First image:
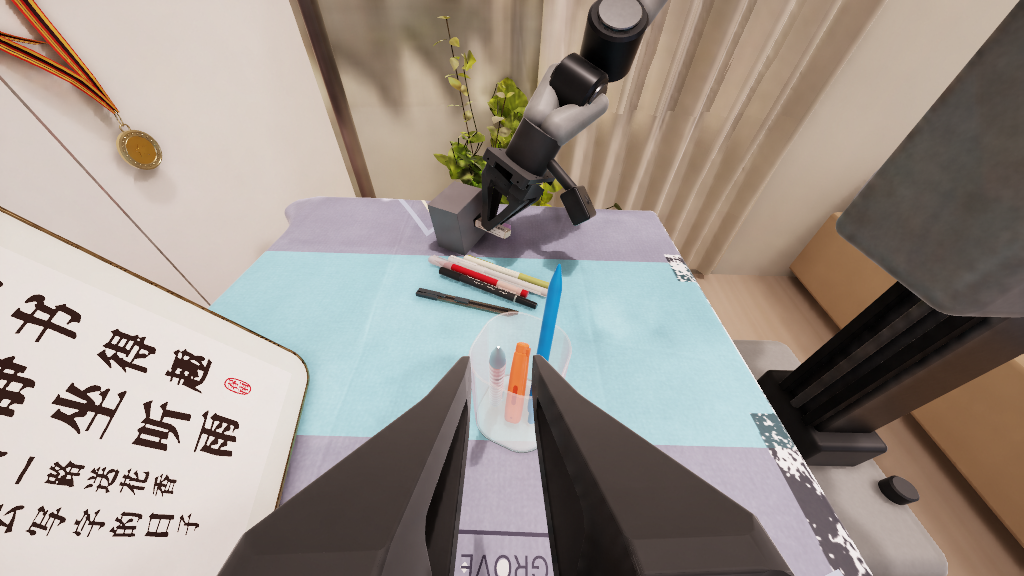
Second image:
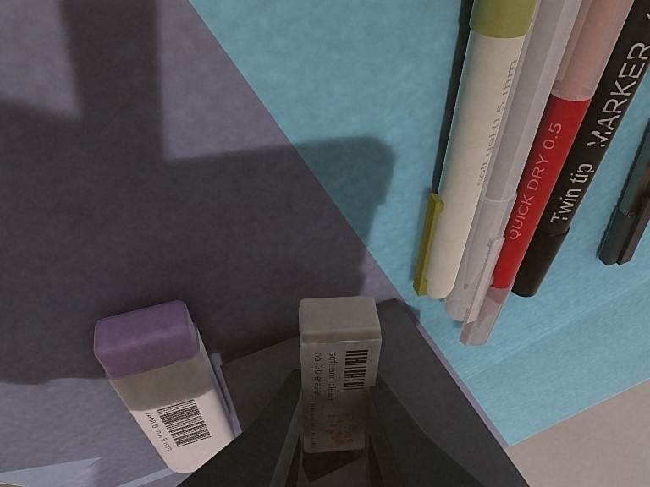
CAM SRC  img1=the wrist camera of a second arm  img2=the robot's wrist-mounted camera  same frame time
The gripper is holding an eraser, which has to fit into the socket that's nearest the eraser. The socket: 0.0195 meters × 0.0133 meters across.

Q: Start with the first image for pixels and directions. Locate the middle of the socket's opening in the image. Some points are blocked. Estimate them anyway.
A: (477, 219)

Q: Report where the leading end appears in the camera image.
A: (478, 221)

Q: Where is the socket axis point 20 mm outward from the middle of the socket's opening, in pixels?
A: (489, 223)

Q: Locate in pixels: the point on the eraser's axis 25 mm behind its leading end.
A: (492, 227)

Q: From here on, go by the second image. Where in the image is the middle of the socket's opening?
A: (332, 443)

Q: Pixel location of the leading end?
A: (333, 435)

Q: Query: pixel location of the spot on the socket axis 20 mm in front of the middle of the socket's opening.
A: (333, 412)

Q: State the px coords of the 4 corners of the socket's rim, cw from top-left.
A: (290, 436), (352, 407), (375, 450), (309, 483)

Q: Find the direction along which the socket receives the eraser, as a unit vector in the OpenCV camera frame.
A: [0.00, 0.69, 0.72]

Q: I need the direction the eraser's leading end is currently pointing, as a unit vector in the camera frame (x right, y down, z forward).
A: [-0.01, 0.76, 0.65]

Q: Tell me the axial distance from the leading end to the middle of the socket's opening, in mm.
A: 1.5

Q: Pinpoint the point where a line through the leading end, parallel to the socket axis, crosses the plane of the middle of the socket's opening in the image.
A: (333, 437)

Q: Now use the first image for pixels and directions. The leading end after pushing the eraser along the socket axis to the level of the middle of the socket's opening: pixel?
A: (477, 220)

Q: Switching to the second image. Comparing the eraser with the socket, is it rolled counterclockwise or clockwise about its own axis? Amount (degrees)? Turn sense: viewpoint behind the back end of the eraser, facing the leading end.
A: 20 degrees clockwise

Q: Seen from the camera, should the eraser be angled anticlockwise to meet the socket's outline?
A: Yes

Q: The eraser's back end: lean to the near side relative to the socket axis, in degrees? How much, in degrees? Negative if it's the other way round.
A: -5

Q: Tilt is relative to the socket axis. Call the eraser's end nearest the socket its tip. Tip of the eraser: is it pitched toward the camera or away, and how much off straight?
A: Toward, 5°

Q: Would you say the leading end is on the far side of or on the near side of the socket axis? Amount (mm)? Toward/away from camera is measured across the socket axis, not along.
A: 1.6 mm to the far side

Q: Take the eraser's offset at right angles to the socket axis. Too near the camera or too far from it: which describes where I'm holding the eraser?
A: Too far from it.

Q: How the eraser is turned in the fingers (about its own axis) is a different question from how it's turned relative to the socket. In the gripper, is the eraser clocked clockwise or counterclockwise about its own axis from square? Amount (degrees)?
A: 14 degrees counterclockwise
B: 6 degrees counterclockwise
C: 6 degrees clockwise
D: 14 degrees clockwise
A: B

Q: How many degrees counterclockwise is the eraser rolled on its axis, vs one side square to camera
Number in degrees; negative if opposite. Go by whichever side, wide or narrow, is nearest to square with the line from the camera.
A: 8

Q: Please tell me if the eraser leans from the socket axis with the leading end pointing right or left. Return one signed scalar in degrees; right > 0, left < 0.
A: 0
